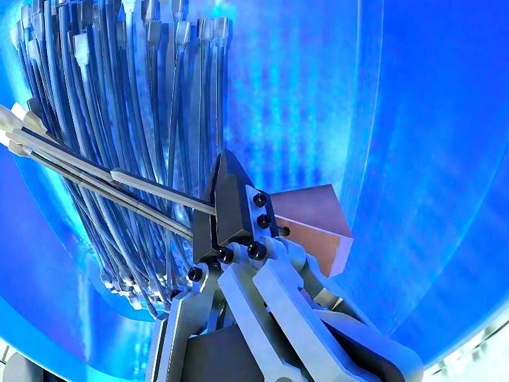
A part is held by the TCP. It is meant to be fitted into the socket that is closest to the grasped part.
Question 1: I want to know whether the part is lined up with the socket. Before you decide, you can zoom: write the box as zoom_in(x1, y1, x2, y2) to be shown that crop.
zoom_in(230, 180, 330, 280)
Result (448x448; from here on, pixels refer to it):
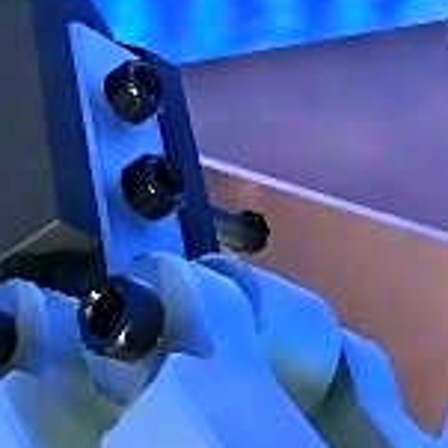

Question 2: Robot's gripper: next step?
Tilt the part's tail end 6° down in the image and 11° towards the camera, pivoting on its leading end. Move the part 2.0 mm towards the camera. Then push it straight in.

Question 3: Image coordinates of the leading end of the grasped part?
(231, 230)

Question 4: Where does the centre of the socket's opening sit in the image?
(247, 232)

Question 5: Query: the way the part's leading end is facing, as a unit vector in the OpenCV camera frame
[0.66, 0.30, 0.69]

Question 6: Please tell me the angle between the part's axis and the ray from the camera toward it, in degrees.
38°

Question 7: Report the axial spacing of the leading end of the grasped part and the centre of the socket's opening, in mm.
0.3 mm

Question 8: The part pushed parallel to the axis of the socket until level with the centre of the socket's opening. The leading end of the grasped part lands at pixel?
(232, 230)
